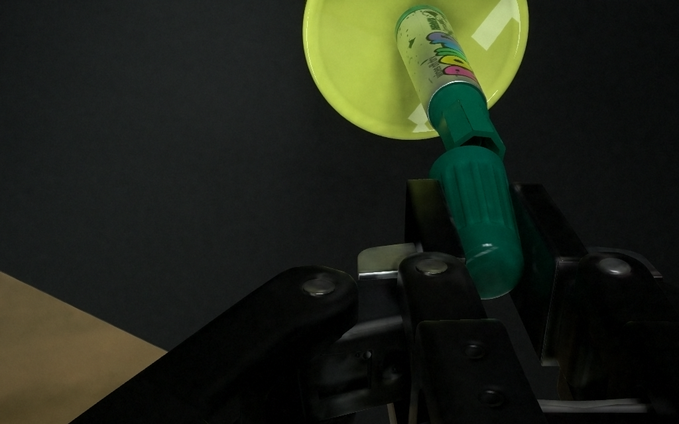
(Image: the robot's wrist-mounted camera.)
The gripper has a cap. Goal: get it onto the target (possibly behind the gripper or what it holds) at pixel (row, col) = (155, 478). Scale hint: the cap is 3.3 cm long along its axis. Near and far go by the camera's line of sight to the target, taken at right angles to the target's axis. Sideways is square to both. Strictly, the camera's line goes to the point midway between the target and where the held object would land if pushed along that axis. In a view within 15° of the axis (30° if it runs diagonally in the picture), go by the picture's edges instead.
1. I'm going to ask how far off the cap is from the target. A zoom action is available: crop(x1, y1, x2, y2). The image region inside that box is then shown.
crop(390, 110, 600, 320)
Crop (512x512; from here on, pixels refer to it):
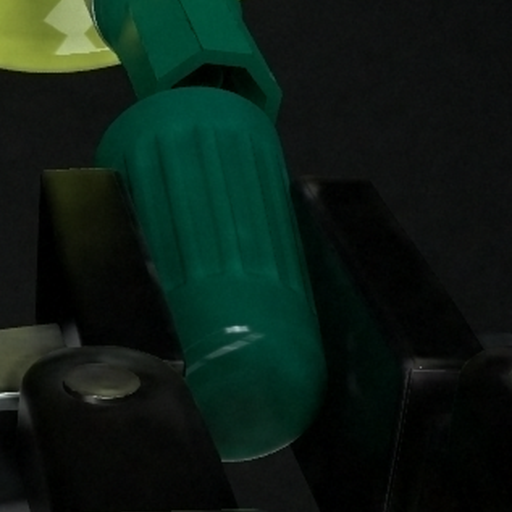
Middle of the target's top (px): [215, 110]
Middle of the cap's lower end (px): [185, 163]
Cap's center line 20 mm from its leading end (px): [214, 303]
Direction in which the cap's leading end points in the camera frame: [0.00, -0.62, 0.78]

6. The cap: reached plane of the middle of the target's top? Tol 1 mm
No
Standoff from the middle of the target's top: 9 mm
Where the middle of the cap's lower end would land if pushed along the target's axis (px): [168, 122]

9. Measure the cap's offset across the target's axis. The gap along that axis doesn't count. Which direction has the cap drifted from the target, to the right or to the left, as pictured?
It has drifted to the left.

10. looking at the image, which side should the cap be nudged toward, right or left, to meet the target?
right

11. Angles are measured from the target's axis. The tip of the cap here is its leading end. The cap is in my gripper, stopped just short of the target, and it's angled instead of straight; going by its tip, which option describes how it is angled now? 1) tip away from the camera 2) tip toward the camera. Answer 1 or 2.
2

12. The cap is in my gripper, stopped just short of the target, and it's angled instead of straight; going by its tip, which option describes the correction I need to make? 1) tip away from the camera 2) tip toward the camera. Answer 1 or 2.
1
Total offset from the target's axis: 5 mm
